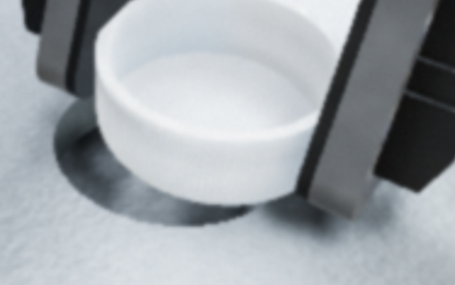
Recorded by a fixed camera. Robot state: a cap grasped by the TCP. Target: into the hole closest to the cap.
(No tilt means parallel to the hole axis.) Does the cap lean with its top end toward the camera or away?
toward
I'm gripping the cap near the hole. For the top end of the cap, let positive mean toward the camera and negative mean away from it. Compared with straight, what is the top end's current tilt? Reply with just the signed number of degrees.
5.1
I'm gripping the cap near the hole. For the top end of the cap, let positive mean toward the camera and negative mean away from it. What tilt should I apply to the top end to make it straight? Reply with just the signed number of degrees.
-5.1
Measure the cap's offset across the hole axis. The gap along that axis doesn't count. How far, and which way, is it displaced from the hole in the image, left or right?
5.6 mm right
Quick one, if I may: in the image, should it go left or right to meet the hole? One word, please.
left
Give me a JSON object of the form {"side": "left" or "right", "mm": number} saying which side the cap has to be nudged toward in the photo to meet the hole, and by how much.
{"side": "left", "mm": 5.6}
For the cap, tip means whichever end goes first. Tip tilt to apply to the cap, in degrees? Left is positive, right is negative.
-1.7°
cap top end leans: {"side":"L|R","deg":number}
{"side":"R","deg":1.7}
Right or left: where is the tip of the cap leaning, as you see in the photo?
left
